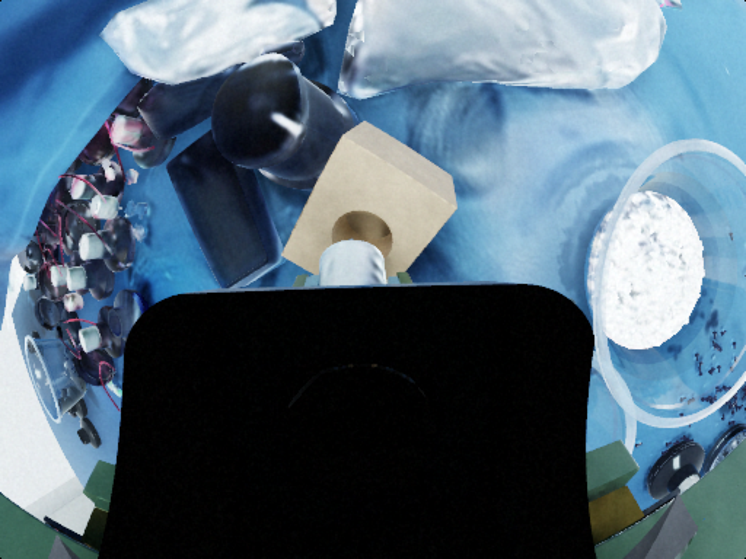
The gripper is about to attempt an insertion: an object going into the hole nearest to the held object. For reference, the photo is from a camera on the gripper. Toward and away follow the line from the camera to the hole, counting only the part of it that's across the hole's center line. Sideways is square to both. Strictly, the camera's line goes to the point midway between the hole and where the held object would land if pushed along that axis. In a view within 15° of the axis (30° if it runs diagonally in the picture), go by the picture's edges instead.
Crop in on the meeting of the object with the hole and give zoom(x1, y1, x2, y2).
zoom(270, 180, 420, 330)
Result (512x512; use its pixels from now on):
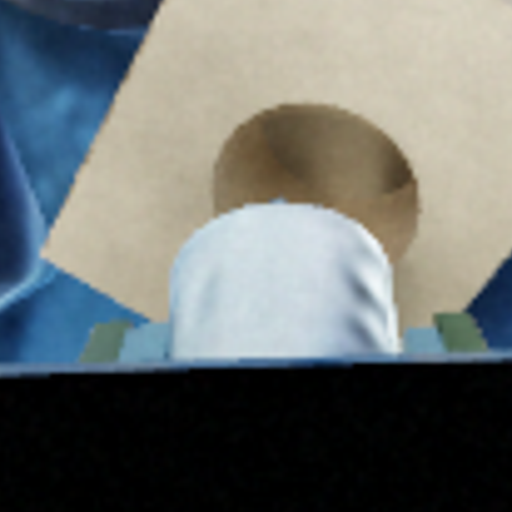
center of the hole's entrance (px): [314, 200]
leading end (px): [277, 202]
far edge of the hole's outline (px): [277, 280]
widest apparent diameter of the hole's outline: 214 px
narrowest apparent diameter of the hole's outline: 183 px
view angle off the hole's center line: 31 degrees
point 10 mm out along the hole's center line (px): [296, 243]
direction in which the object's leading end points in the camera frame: [-0.07, -0.74, 0.67]
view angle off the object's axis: 41 degrees
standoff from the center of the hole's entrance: 1.5 mm
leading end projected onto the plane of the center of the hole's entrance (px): [280, 196]

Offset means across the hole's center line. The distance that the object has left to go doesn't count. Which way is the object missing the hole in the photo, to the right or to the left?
It's missing it to the left.

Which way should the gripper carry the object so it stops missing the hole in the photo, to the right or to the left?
It should carry it to the right.

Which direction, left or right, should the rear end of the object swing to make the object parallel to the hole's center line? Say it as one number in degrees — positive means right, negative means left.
-17
